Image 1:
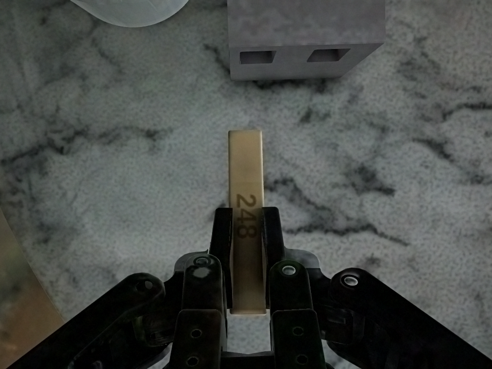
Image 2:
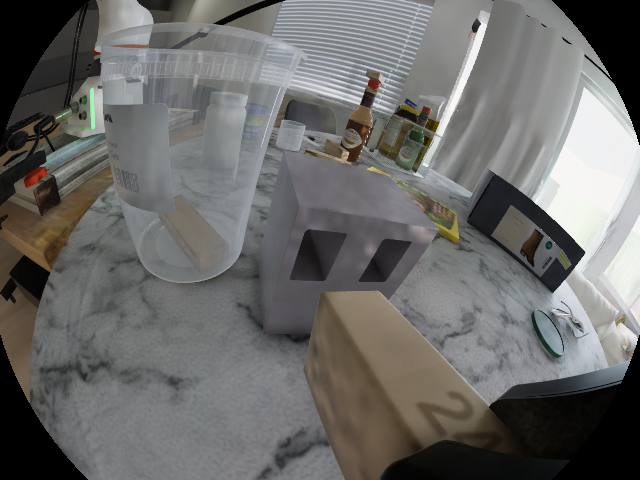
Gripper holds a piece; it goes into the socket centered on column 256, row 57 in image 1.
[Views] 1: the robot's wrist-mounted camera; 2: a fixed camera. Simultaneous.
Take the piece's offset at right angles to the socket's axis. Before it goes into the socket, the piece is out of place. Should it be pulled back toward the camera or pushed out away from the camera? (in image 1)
Pushed out

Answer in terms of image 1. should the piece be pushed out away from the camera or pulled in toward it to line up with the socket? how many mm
pushed out away from the camera, 12.3 mm

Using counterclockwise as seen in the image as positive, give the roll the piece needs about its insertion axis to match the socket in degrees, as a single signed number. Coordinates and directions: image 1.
-2

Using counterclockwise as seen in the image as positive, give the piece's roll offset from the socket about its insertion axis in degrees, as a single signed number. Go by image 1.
2

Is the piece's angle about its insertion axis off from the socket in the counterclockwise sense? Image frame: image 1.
Yes.

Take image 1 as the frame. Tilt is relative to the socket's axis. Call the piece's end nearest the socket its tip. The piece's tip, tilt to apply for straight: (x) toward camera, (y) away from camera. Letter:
x

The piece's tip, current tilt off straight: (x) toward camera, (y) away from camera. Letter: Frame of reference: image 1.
y

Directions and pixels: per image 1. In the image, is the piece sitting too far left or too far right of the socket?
Left
